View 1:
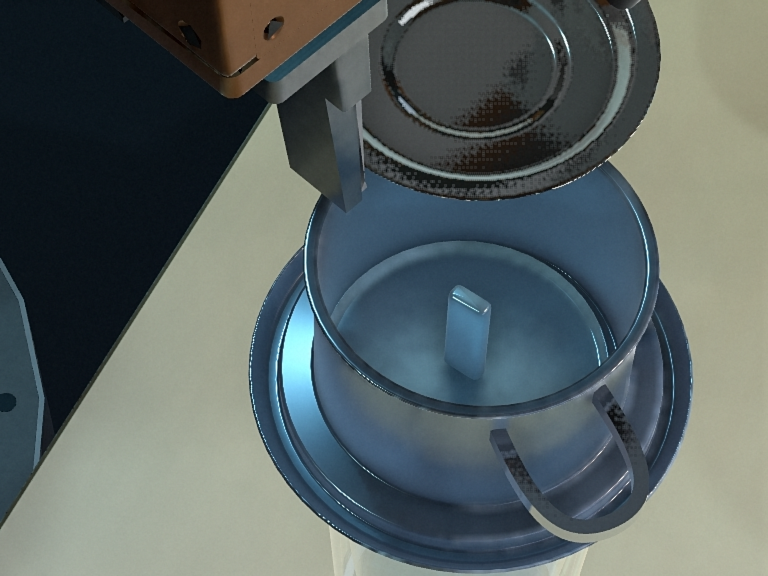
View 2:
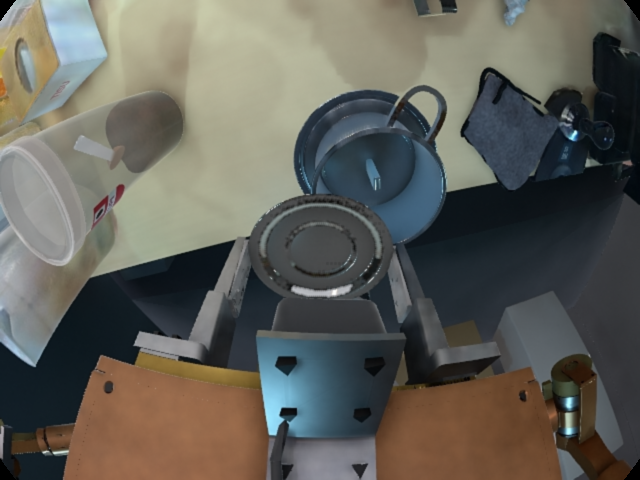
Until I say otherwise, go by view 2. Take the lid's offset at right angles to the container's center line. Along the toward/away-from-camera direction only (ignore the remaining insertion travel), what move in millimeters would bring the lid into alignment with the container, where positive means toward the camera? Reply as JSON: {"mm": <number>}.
{"mm": 22}

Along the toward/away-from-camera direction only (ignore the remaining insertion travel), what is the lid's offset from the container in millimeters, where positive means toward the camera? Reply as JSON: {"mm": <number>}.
{"mm": -22}

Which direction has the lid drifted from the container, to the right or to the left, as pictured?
It has drifted to the left.

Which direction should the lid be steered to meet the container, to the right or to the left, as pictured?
It should be steered to the right.

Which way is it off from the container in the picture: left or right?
Left
